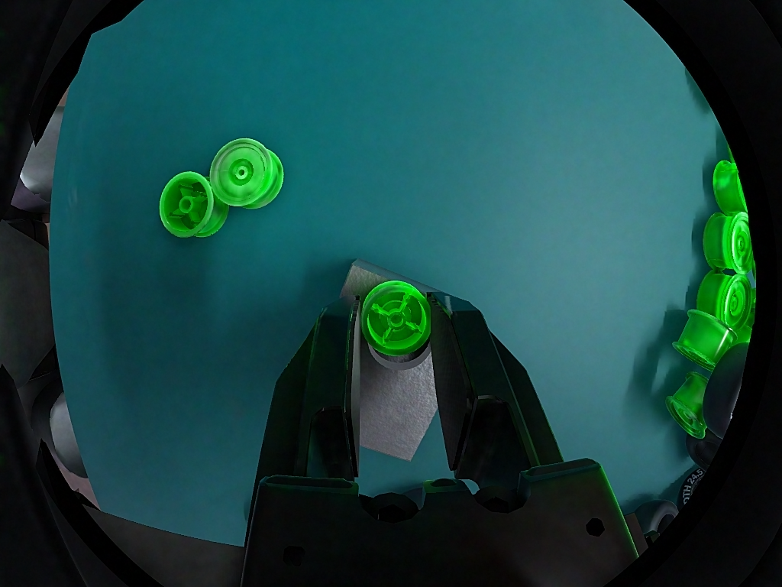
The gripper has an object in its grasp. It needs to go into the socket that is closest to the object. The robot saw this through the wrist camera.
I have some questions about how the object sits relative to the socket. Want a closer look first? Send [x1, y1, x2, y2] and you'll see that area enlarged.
[300, 210, 510, 420]
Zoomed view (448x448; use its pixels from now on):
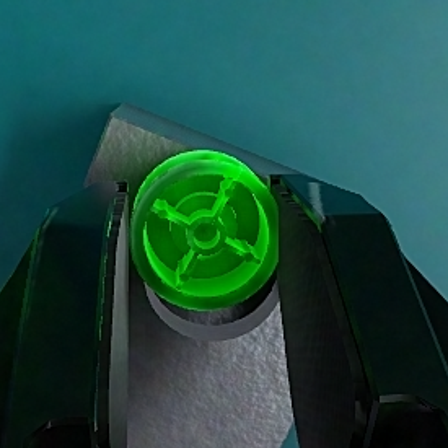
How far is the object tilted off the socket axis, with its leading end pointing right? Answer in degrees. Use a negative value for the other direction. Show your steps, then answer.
Leading end at x=201, y=219
10 mm back along its center line: x=205, y=233
If it were straight, that would be at x=203, y=234
The difference has a component of 1.8 px right
At about 7.48 px/mm, that's 1.8 / 7.48 = 0.2 mm
Its back end leans asin(0.2 / 10) = 1° that way, so its leading end points left
Answer: -1
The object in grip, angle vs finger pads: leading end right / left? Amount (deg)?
0 degrees
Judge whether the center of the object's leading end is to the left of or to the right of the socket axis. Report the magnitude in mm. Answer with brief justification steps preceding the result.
Leading end at x=201, y=219, socket at x=214, y=275
Gap along the axis ≈ 3.4 mm
Pushed straight in, it lands at x=201, y=214
Its miss has a component of 13.8 px left
Scale that way ≈ 6.57 px/mm
Offset = 13.8 / 6.57 = 2.1 mm
Answer: Left, 2.1 mm
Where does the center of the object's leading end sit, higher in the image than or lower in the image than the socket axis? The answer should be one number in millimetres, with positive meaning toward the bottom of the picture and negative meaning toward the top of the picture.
-9.5
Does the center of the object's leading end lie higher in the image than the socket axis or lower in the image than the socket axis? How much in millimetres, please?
Higher, 9.5 mm
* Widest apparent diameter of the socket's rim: 141 px
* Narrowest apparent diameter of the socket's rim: 134 px
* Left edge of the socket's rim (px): x=143, y=275
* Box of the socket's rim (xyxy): [144, 206, 284, 341]
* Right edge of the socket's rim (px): x=285, y=274
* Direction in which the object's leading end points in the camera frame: [-0.04, -0.14, 0.99]
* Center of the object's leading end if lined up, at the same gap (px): x=215, y=281
